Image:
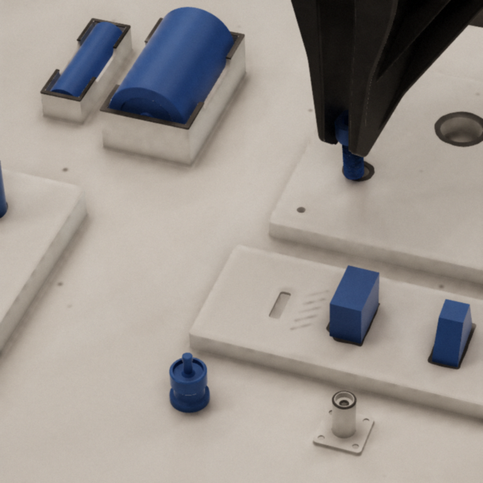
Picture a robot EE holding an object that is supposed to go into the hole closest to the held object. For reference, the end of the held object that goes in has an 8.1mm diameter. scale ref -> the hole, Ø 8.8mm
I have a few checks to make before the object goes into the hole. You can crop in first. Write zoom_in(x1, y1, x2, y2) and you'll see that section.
zoom_in(310, 140, 410, 240)
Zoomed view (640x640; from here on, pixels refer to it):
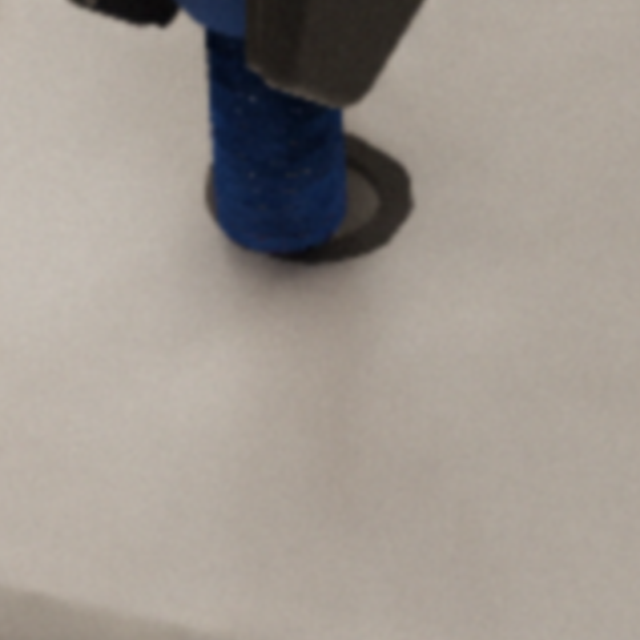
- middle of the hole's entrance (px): (308, 194)
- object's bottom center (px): (282, 215)
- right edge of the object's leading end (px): (349, 214)
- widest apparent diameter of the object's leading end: 133 px
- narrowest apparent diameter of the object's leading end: 92 px
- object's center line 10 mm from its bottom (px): (275, 98)
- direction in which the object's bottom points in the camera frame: [0.09, 0.69, 0.72]
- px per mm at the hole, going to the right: 16.3
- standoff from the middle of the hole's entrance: 1.1 mm
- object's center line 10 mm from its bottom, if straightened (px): (284, 90)
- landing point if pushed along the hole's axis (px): (281, 228)
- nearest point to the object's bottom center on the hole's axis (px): (308, 181)
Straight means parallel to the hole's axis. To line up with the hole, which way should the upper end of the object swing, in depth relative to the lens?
Away from the lens
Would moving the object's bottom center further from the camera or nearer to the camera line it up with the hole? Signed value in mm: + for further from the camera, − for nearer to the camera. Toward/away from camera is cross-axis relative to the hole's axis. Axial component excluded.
3.3
